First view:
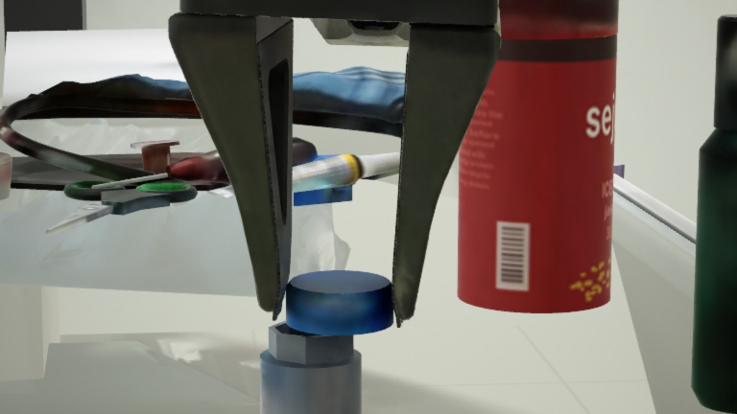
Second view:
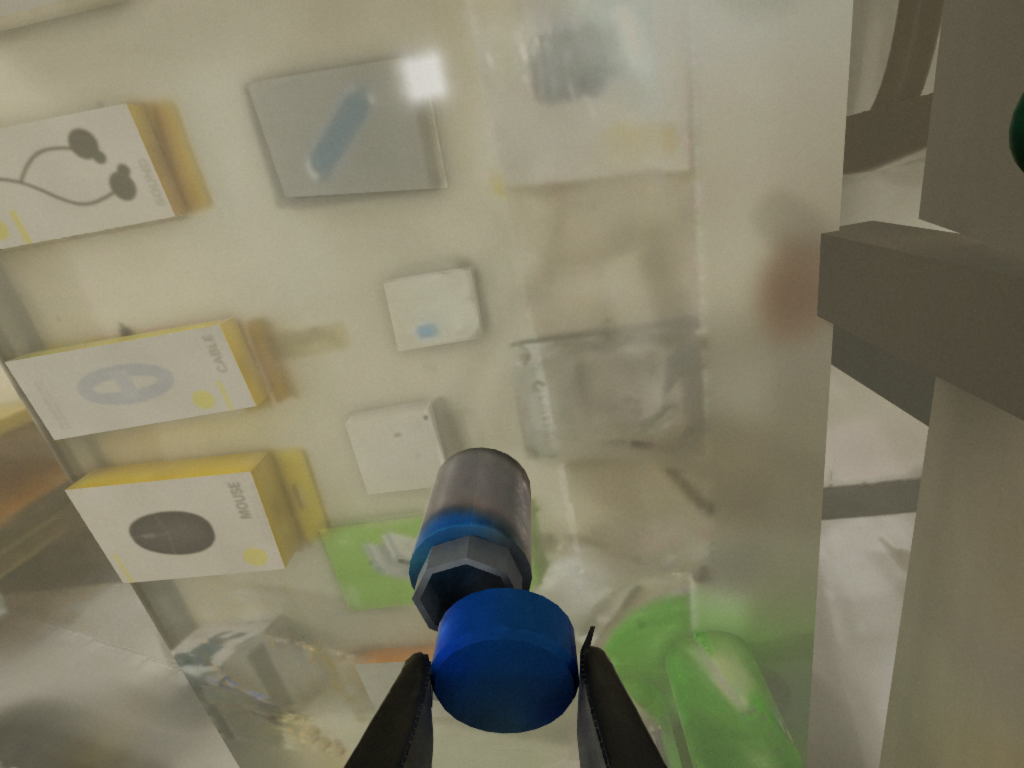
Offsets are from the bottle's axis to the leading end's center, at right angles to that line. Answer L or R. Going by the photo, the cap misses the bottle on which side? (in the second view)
R
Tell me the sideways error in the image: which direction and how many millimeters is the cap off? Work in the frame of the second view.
Right, 8.1 mm
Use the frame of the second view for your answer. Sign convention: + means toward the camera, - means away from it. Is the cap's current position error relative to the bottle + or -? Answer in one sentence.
The error is -.
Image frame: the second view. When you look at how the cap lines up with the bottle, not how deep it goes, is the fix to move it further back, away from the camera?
No
